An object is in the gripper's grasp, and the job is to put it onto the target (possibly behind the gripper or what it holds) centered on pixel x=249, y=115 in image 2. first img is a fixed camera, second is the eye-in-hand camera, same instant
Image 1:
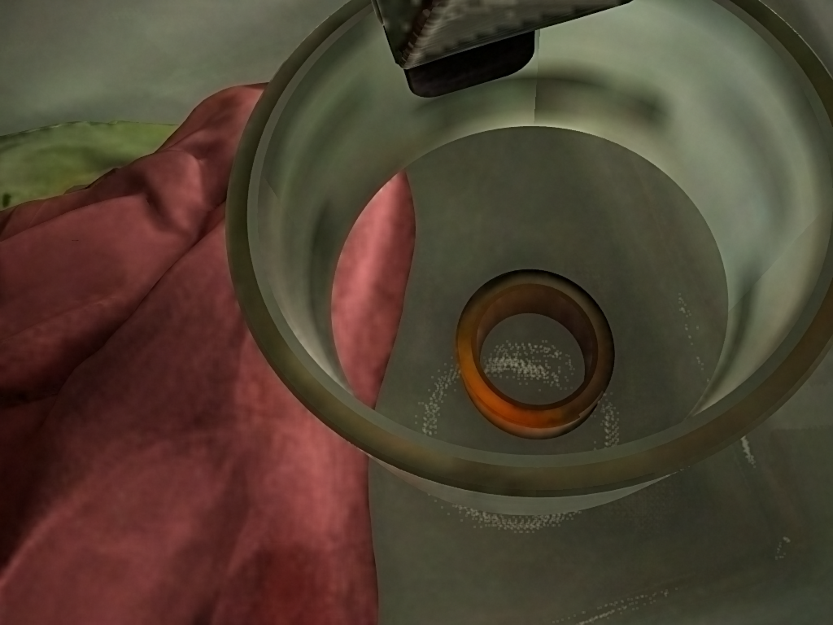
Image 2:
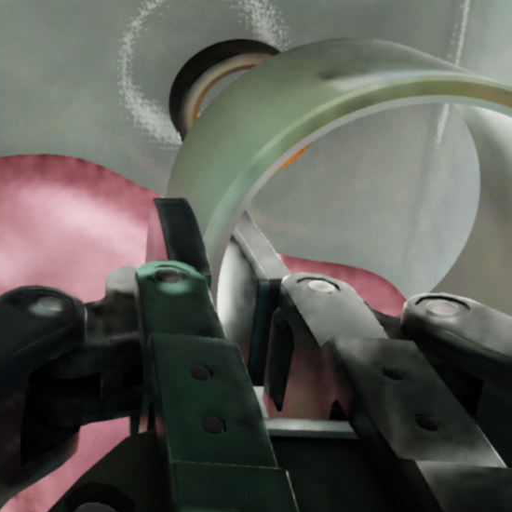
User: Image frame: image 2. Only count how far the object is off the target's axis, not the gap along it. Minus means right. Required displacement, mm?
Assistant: 6 mm

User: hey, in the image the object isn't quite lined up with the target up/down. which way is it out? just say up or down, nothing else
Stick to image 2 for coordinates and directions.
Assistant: down

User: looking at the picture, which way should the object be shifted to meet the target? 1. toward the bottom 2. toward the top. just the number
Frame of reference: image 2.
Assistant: 2

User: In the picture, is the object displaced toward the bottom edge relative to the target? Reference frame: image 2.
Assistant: Yes
